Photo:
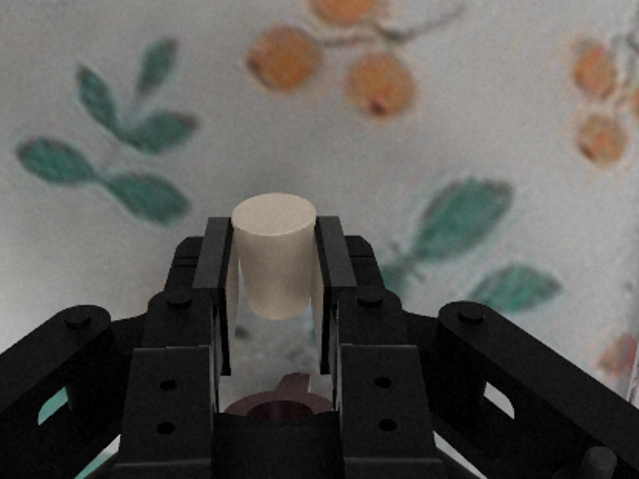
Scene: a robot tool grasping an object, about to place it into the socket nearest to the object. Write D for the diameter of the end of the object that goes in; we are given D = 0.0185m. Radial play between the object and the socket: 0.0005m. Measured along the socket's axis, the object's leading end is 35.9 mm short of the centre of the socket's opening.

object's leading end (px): (278, 301)
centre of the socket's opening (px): (279, 415)
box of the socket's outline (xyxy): [245, 400, 313, 432]
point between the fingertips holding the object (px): (273, 263)
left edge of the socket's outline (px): (245, 417)
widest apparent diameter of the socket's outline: 68 px
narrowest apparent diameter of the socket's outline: 32 px
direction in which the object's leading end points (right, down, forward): [0.02, 0.79, 0.61]
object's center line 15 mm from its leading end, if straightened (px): (275, 245)
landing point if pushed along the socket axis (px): (286, 423)
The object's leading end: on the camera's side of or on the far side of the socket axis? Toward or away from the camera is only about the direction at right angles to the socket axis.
camera's side
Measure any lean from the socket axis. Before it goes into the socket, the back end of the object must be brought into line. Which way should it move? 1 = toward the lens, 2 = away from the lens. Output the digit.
2
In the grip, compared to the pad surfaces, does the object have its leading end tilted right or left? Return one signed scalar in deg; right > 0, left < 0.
+3
